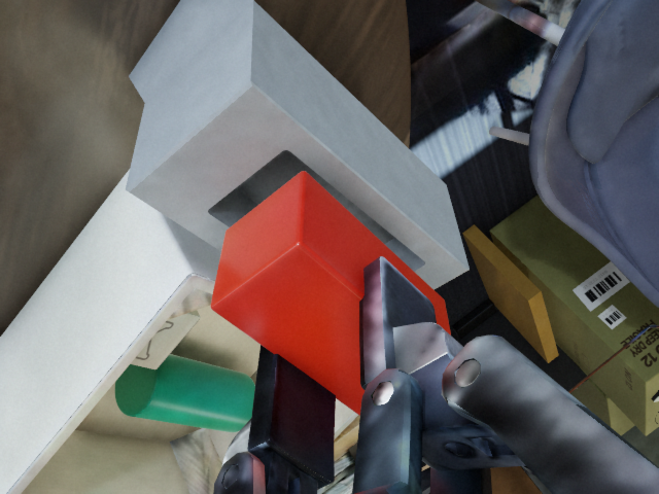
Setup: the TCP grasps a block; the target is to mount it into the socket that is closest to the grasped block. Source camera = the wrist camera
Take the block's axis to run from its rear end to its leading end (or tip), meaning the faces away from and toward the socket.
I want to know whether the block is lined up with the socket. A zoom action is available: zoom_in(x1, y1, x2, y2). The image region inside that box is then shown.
zoom_in(170, 70, 560, 460)
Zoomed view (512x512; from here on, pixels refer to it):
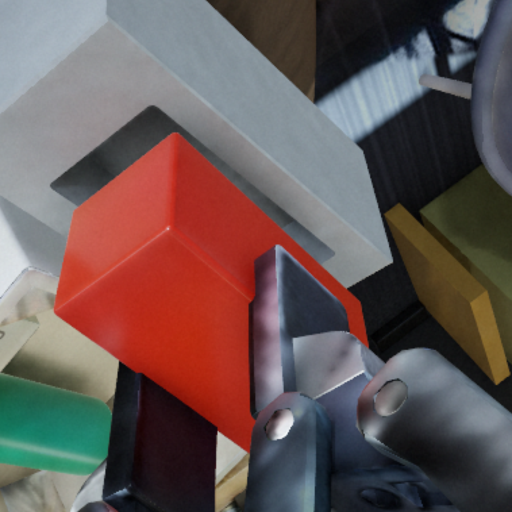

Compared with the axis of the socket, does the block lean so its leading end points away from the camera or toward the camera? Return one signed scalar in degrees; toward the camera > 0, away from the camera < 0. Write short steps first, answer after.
If it were straight, the block would be seen about 48° from end-on
It's seen about 40° from end-on
Its rear end leans 48 - 40 = 8° toward the camera, so its leading end points away from the camera
=> -8

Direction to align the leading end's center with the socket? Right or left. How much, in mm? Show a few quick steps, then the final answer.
Leading end at (222, 257), socket at (200, 221)
Gap along the axis ≈ 11.4 mm
Pushed straight in, it lands at (219, 218)
Its miss has a component of 19.0 px right
Scale that way ≈ 4.55 px/mm
Offset = 19.0 / 4.55 = 4.2 mm
=> 4.2 mm left

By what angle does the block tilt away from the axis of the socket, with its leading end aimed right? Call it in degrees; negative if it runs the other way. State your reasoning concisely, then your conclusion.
Leading end at (222, 257)
20 mm back along its center line: (224, 324)
If it were straight, that would be at (229, 333)
The difference has a component of 4.6 px left
At about 5.16 px/mm, that's 4.6 / 5.16 = 0.9 mm
Its rear end leans asin(0.9 / 20) = 3° that way, so its leading end points right
=> 3

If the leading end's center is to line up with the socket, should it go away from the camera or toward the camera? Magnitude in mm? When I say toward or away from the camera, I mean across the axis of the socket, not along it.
0.5 mm away
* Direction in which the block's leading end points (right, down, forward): [-0.01, -0.62, 0.78]
